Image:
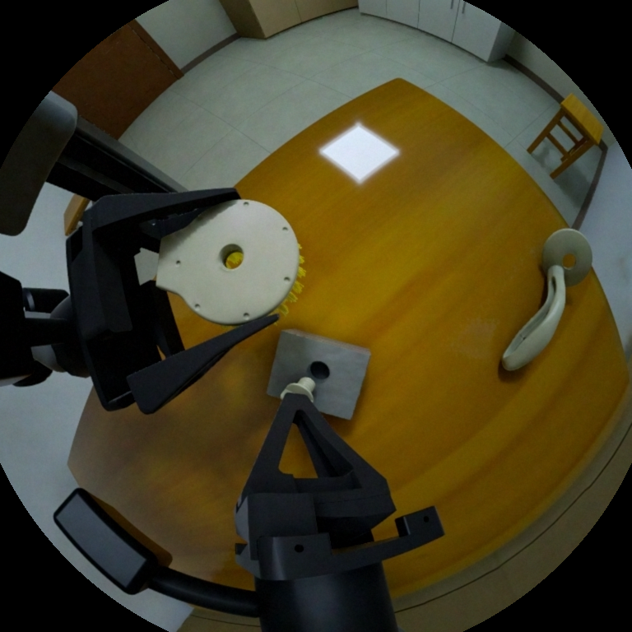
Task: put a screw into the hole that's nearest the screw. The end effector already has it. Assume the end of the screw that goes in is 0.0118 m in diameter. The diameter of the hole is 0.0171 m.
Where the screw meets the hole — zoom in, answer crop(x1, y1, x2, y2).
crop(250, 330, 350, 430)
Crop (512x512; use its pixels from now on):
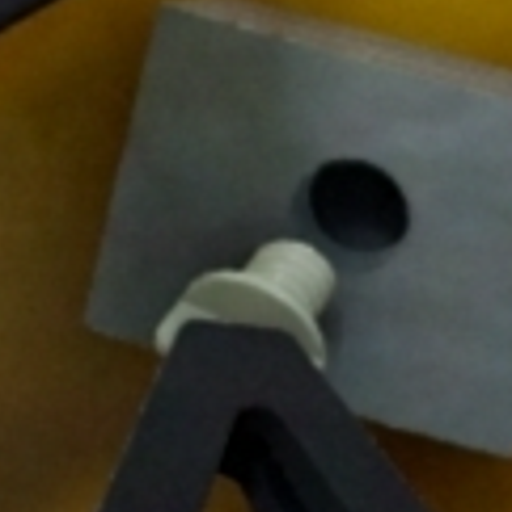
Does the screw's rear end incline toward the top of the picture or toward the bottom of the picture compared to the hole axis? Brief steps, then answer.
Leading end at (298,270)
10 mm back along its center line: (267,313)
If it were straight, that would be at (281,289)
The difference has a component of 27.1 px toward the bottom of the picture
At about 7.24 px/mm, that's 27.1 / 7.24 = 3.7 mm
Its rear end leans asin(3.7 / 10) = 22° that way, so its leading end points toward the top of the picture
So: Down
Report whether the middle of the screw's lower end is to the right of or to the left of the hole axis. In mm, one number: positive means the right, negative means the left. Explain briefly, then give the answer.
Leading end at (298,270), hole at (348,217)
Gap along the axis ≈ 6.5 mm
Pushed straight in, it lands at (307,259)
Its miss has a component of 40.9 px to the left
Scale that way ≈ 6.98 px/mm
Offset = 40.9 / 6.98 = 5.9 mm
So: -5.9
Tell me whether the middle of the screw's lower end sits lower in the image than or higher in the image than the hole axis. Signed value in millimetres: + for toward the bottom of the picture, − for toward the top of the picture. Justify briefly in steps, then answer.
Leading end at (298,270), hole at (348,217)
Gap along the axis ≈ 6.5 mm
Pushed straight in, it lands at (307,259)
Its miss has a component of 43.9 px toward the bottom of the picture
Scale that way ≈ 6.79 px/mm
Offset = 43.9 / 6.79 = 6.5 mm
So: 6.5
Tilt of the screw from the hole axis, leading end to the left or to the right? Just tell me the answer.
Right
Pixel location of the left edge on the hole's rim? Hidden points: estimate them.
(289,214)
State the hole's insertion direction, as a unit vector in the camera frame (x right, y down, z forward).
[0.18, 0.02, 0.98]
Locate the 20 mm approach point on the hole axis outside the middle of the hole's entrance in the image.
(320,249)
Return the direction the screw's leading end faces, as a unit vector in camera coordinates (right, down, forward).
[0.38, -0.35, 0.86]
